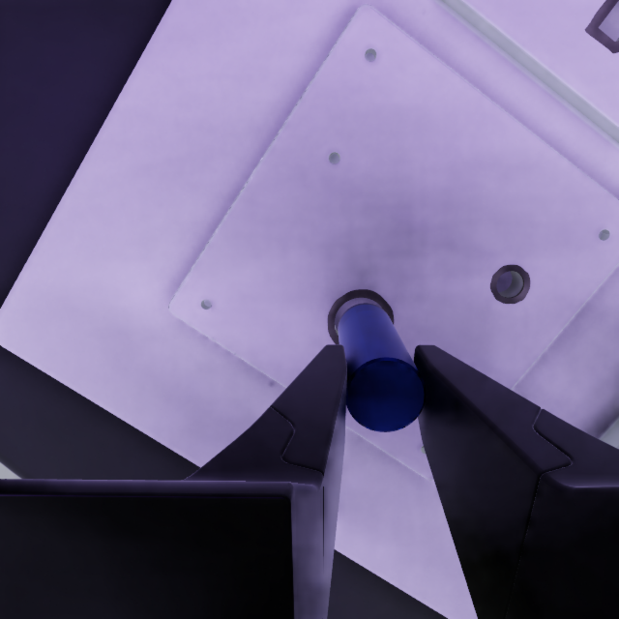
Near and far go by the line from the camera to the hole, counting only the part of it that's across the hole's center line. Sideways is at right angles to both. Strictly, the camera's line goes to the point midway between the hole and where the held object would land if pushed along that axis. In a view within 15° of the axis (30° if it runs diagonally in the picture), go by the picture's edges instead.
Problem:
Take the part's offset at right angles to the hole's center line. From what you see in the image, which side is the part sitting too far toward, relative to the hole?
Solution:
The right
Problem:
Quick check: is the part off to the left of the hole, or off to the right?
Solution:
It's off to the right.
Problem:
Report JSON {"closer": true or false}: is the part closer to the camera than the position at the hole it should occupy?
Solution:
{"closer": true}
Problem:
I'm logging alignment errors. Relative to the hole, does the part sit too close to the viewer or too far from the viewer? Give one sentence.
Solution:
It sits too close to the viewer.
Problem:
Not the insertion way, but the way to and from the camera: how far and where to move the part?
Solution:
1.5 mm farther from the camera
